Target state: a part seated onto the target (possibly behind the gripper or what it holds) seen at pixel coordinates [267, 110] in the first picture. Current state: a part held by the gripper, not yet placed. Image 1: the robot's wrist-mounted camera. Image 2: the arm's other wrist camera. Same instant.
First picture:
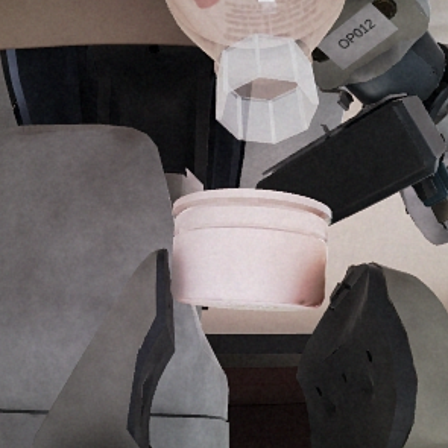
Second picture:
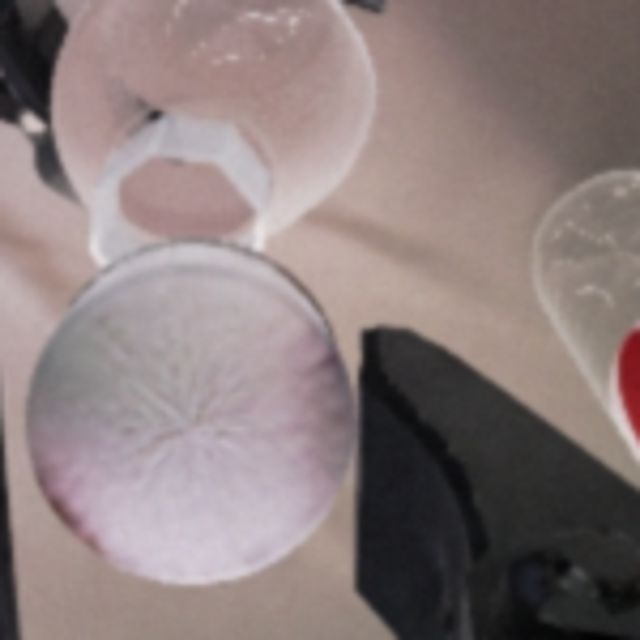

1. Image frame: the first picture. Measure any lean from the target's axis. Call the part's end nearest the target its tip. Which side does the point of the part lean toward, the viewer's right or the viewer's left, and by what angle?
The viewer's right, 6°

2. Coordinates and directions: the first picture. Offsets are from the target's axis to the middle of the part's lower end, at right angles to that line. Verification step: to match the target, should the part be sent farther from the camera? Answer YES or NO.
YES

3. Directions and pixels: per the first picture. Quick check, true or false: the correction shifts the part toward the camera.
False

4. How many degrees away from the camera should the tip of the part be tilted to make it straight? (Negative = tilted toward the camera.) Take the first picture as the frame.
16°

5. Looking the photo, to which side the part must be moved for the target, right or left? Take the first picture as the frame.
Right

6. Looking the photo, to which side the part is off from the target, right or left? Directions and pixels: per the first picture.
Left

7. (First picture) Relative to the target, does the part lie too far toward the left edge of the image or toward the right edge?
It lies too far toward the left edge.
